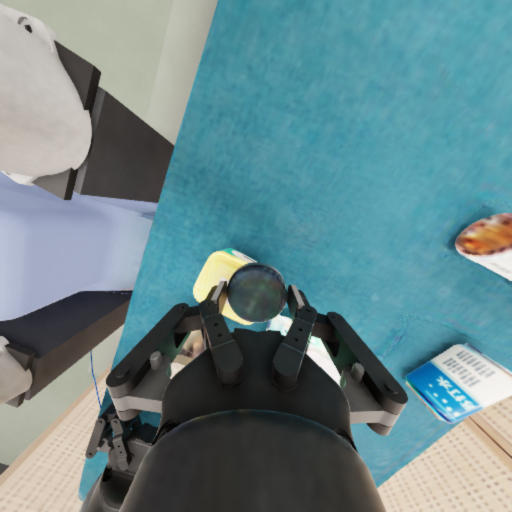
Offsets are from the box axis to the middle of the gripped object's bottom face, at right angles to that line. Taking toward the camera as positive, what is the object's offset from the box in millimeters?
10.7 mm

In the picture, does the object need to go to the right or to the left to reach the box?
It needs to go to the left.

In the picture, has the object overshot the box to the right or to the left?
It has overshot to the right.

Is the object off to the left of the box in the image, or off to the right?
It's off to the right.
